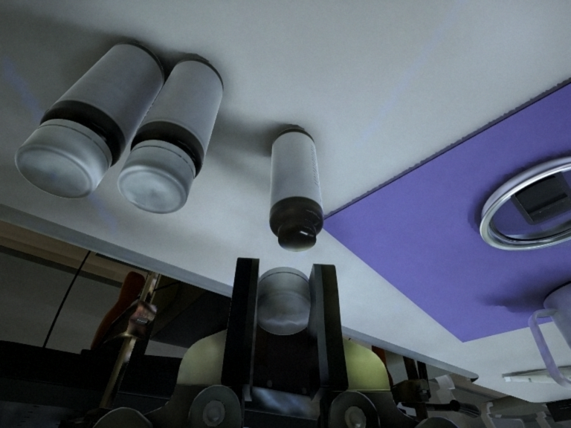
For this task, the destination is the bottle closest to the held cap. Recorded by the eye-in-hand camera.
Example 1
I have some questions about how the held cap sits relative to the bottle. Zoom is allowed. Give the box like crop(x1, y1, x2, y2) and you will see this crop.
crop(190, 180, 360, 350)
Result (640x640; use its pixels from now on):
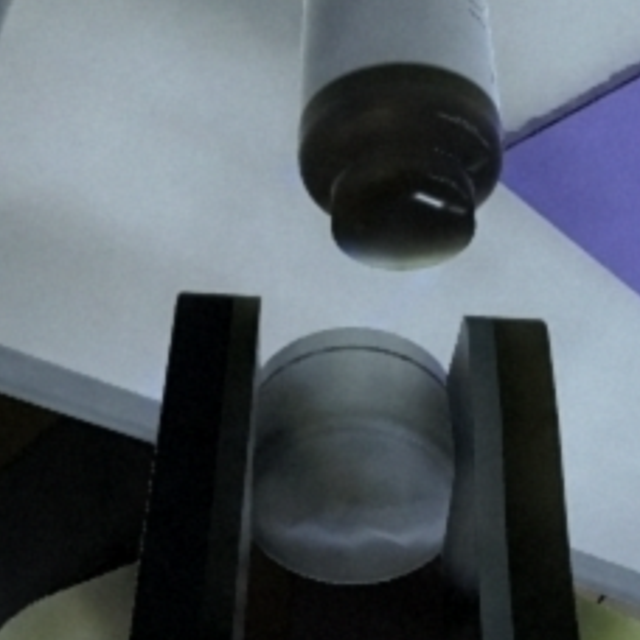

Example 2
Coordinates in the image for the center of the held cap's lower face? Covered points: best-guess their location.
[352, 409]

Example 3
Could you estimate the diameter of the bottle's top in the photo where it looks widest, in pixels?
145

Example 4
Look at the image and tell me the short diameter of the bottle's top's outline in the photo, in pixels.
88

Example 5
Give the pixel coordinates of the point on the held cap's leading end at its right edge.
[456, 406]

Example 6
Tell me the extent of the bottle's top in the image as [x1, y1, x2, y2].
[330, 182, 476, 271]

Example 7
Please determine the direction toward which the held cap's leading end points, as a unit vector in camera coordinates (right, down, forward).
[-0.01, -0.45, 0.89]

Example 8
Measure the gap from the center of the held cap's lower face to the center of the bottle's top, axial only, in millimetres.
19.4

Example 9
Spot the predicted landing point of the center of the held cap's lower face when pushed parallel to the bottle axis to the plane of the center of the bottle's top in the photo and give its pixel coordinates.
[351, 255]

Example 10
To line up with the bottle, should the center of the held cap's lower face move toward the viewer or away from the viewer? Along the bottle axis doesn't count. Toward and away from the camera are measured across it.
toward

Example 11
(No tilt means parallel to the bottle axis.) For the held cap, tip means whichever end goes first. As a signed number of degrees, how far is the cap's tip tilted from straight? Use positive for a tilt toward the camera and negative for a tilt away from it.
-20.8°

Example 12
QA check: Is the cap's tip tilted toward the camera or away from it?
The tip is tilted 20.8° away from the camera.
